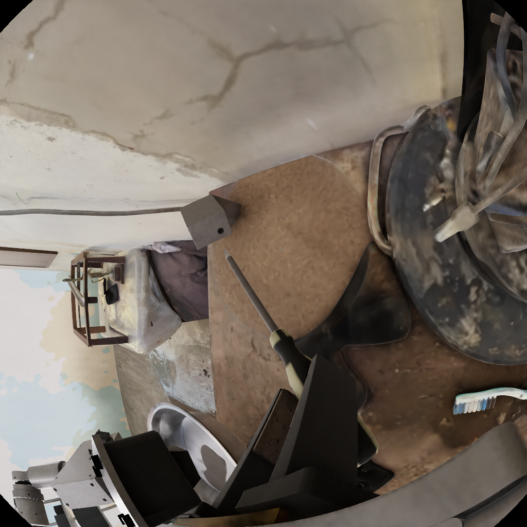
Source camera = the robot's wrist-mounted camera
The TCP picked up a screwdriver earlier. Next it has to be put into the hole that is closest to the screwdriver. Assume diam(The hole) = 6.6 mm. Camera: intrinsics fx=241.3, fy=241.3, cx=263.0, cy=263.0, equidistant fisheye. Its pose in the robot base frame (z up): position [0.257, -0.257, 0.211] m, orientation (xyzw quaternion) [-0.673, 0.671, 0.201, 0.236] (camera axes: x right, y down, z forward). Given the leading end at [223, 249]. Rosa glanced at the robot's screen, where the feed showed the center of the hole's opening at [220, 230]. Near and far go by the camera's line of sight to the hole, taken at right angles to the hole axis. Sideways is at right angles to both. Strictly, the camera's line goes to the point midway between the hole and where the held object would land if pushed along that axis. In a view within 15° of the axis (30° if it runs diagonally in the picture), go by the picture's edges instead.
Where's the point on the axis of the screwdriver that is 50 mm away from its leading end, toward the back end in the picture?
[247, 288]
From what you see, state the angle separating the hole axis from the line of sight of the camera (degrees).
33°
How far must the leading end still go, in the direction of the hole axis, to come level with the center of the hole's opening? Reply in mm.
27.0 mm
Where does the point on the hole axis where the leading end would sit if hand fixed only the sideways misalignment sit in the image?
[230, 245]
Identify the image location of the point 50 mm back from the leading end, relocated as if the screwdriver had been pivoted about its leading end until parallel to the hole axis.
[246, 286]
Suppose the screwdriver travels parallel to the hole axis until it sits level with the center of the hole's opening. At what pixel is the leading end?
[214, 234]
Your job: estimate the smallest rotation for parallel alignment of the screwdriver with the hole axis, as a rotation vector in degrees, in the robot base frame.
[-1, 2, 2]
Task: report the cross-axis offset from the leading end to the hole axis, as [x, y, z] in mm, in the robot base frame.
[3.7, -4.1, -3.5]
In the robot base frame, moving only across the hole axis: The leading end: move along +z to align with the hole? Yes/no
no
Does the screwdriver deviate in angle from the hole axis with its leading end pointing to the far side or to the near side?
near side
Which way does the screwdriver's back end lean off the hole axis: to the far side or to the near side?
far side
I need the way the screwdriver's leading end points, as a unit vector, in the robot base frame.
[0.61, 0.75, -0.25]
